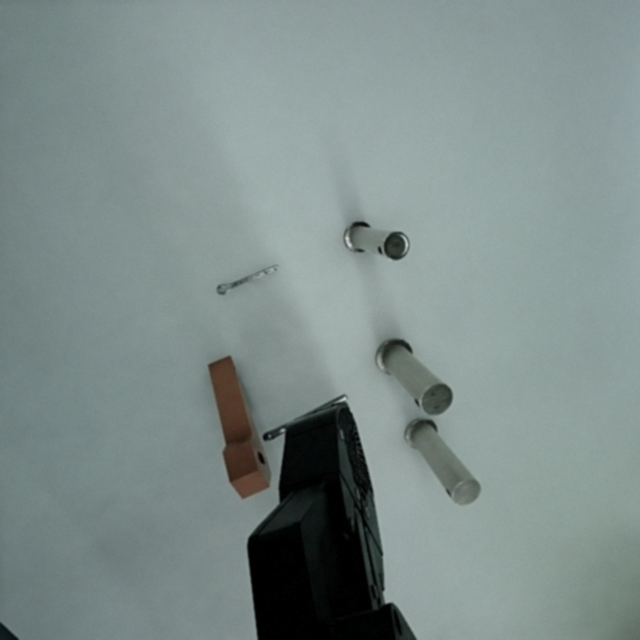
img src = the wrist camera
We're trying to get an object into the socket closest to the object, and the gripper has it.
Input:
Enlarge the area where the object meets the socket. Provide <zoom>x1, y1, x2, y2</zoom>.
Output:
<zoom>210, 380, 310, 480</zoom>
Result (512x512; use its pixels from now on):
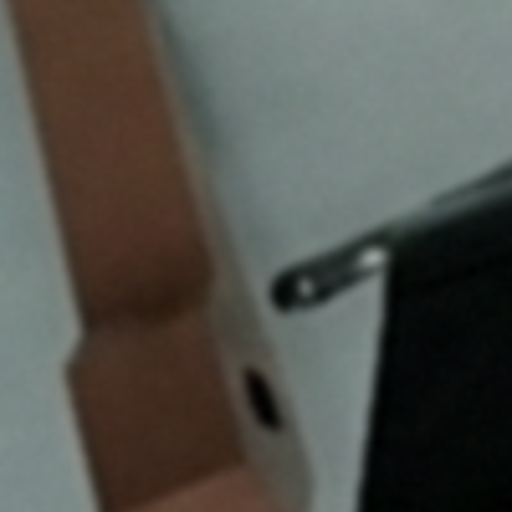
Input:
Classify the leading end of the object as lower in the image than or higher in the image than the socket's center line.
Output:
higher
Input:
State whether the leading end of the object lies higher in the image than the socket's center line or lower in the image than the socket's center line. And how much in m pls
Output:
higher, 0.0090 m
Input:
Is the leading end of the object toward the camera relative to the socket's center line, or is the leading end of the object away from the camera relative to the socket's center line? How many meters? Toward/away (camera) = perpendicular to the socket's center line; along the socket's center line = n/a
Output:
Unclear from this view: somewhere between 0.0070 m toward and 0.0040 m away. A closer look or another angle would help.
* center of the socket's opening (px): [262, 398]
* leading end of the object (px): [273, 302]
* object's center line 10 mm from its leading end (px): [354, 261]
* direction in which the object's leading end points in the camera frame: [-0.90, 0.44, -0.07]
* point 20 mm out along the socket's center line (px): [428, 325]
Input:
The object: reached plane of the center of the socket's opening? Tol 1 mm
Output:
no
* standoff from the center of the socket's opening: 0.0053 m
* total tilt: 3°
